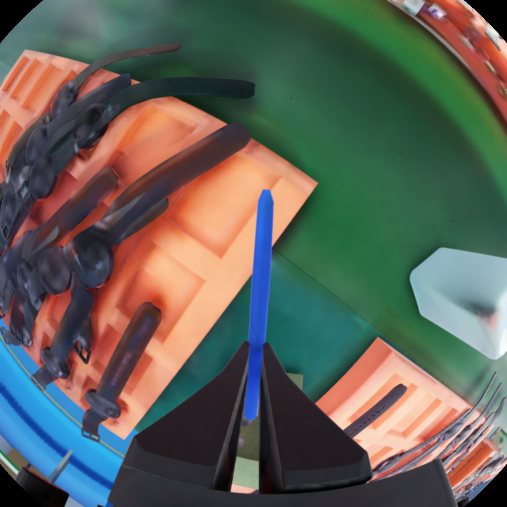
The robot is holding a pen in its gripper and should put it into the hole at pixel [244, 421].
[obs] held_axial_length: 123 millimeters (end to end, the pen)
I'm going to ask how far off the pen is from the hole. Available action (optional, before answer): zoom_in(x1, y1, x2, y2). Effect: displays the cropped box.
zoom_in(200, 390, 300, 490)
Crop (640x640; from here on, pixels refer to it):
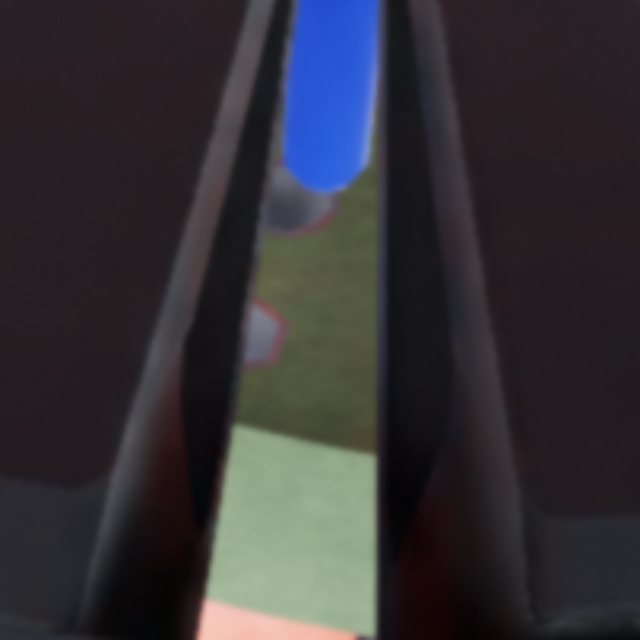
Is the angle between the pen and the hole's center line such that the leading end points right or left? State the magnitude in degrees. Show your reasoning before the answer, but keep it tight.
Leading end at [323, 171]
20 mm back along its center line: [335, 27]
If it were straight, that would be at [340, 23]
The difference has a component of 4.2 px left
At about 11.9 px/mm, that's 4.2 / 11.9 = 0.4 mm
Its back end leans asin(0.4 / 20) = 1° that way, so its leading end points right
Answer: Right, 1 degree
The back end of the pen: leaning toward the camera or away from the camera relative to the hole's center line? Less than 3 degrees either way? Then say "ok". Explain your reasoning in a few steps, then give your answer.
Leading end at [323, 171]
20 mm back along its center line: [335, 27]
If it were straight, that would be at [340, 23]
The difference has a component of 4.1 px toward the camera
At about 7.54 px/mm, that's 4.1 / 7.54 = 0.5 mm
Its back end leans asin(0.5 / 20) = 1° that way, so its leading end points away from the camera
Answer: ok
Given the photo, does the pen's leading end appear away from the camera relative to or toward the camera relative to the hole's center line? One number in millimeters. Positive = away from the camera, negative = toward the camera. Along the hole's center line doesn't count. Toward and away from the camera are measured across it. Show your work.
Leading end at [323, 171], hole at [285, 197]
Gap along the axis ≈ 15.2 mm
Pushed straight in, it lands at [313, 265]
Its miss has a component of 64.7 px toward the camera
Scale that way ≈ 7.06 px/mm
Offset = 64.7 / 7.06 = 9.2 mm
Answer: -9.2
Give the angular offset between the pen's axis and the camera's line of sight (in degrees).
40 degrees
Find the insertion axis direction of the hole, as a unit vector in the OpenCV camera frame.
[-0.08, 0.99, 0.12]
